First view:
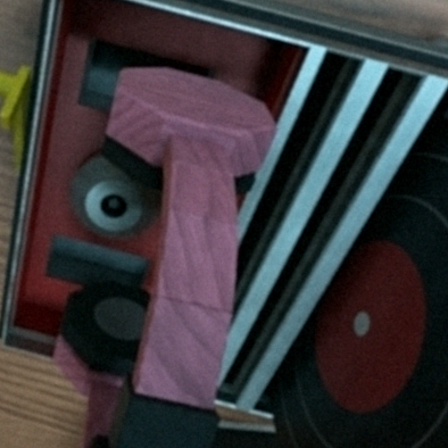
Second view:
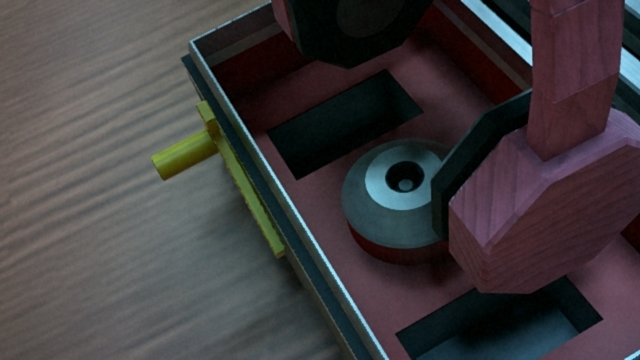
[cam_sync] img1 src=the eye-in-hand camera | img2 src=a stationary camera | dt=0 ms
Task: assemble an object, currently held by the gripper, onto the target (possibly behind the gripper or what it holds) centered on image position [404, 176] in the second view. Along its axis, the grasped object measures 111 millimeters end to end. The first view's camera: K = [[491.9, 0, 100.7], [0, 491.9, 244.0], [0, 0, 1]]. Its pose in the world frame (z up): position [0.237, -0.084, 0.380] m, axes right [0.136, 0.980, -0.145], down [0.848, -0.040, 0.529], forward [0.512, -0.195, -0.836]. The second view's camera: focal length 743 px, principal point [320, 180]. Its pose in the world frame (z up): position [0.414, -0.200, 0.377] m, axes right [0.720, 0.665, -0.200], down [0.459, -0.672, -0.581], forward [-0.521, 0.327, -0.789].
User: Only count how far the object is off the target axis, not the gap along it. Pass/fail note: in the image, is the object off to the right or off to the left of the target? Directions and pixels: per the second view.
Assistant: Off to the right
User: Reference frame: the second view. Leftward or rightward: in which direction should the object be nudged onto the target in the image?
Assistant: Leftward
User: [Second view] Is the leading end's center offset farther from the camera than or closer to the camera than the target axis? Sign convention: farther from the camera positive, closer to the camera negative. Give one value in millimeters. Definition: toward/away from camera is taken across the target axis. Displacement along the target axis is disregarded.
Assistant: 8.6
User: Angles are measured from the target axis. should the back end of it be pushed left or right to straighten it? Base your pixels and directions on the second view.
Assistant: left
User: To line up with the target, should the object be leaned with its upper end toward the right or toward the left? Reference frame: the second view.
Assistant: Its upper end should be leaned toward the left.
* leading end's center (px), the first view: [146, 216]
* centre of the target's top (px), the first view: [113, 206]
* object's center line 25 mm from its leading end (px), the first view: [145, 255]
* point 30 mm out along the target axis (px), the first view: [102, 247]
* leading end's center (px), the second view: [435, 129]
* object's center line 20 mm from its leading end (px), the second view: [434, 77]
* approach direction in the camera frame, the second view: [0.20, 0.58, 0.79]
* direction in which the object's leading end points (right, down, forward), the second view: [0.14, 0.59, 0.79]
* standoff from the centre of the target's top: 7.7 mm
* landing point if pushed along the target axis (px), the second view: [437, 146]
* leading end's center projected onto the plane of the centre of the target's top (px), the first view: [147, 207]
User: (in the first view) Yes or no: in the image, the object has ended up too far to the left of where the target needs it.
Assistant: No
